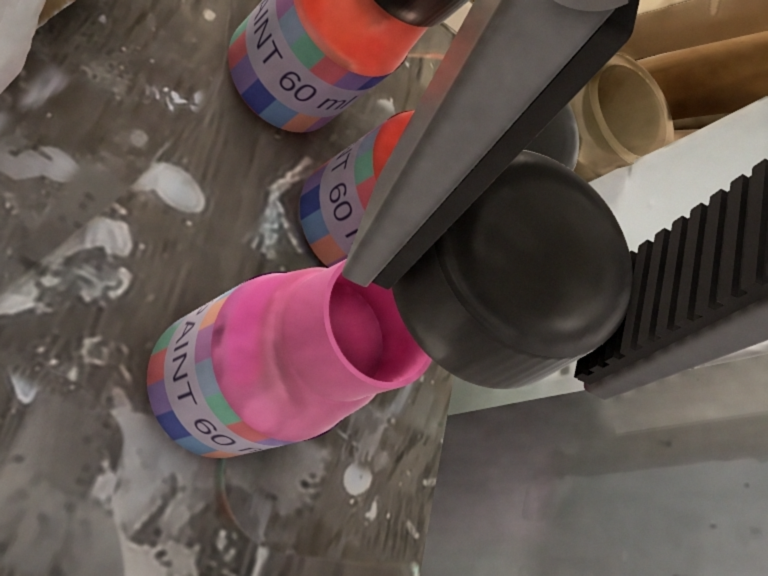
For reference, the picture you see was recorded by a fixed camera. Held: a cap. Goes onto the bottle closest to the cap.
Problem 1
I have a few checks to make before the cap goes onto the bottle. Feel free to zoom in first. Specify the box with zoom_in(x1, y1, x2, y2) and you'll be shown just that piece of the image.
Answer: zoom_in(220, 60, 660, 500)
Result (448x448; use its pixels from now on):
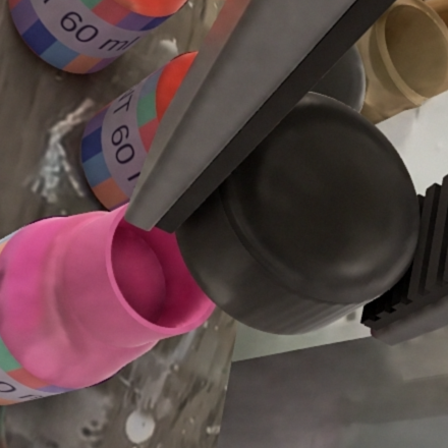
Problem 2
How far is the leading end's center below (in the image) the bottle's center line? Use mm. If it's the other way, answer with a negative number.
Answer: 1.5
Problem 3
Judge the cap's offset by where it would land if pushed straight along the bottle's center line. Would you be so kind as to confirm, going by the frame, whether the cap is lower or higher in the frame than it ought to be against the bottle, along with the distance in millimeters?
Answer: Lower, 1.5 mm
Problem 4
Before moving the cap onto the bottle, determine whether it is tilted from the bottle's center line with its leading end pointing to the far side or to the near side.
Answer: Far side
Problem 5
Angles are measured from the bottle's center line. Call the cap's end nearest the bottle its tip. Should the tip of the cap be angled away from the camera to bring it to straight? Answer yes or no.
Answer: no
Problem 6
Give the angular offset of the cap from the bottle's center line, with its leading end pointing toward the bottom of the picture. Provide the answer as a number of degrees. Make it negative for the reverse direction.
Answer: 11
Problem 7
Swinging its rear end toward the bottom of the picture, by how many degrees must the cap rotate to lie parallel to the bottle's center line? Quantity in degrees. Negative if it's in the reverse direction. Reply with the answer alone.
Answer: 11
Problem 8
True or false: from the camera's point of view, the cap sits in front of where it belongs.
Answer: True
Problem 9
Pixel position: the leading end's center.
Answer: (271, 232)
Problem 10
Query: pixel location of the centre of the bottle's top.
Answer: (166, 263)
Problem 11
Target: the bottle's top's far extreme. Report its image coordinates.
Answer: (216, 244)
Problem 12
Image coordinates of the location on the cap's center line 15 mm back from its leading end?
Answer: (317, 195)
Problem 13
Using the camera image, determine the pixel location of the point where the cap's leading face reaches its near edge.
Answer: (186, 269)
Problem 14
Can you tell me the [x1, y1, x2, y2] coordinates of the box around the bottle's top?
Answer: [105, 196, 222, 334]
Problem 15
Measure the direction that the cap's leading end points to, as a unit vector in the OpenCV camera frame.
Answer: [-0.36, 0.37, 0.86]
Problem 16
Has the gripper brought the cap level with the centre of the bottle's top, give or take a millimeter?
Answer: No
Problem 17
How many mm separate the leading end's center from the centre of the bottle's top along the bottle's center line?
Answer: 31.6 mm
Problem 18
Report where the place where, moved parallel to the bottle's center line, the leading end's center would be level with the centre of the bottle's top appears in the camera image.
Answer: (162, 273)
